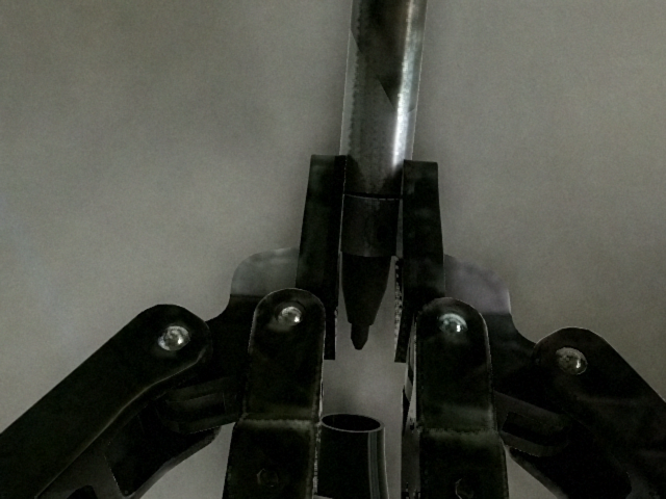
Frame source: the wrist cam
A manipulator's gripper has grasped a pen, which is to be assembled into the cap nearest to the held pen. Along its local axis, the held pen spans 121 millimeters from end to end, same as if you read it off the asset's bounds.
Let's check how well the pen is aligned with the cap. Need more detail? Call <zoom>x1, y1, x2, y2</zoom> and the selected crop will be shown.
<zoom>260, 200, 550, 490</zoom>
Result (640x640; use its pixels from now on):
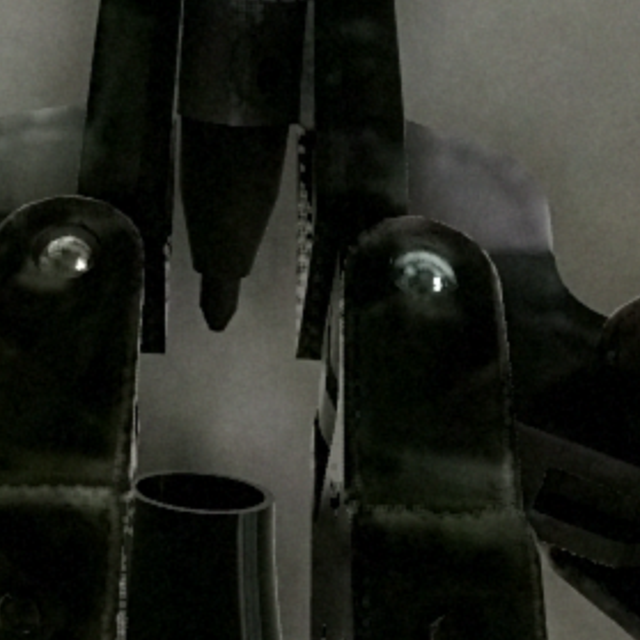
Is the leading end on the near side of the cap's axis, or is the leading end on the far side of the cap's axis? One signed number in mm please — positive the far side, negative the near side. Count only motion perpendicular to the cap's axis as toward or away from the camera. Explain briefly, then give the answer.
Leading end at (216, 331), cap at (200, 491)
Gap along the axis ≈ 17.5 mm
Pushed straight in, it lands at (202, 499)
Its miss has a component of 7.7 px to the near side
Scale that way ≈ 2.66 px/mm
Offset = 7.7 / 2.66 = 2.9 mm
=> -2.9
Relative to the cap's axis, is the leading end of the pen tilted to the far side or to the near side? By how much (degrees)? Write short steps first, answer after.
If it were straight, the pen would be seen about 80° from end-on
It's seen about 69° from end-on
Its tail end leans 80 - 69 = 11° to the near side, so its leading end points to the far side
=> 11 degrees to the far side
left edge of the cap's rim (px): (135, 485)
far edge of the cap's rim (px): (201, 474)
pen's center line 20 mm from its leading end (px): (233, 143)
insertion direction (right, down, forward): [-0.08, 1.00, 0.04]
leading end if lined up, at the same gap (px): (214, 326)
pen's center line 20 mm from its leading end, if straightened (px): (232, 137)
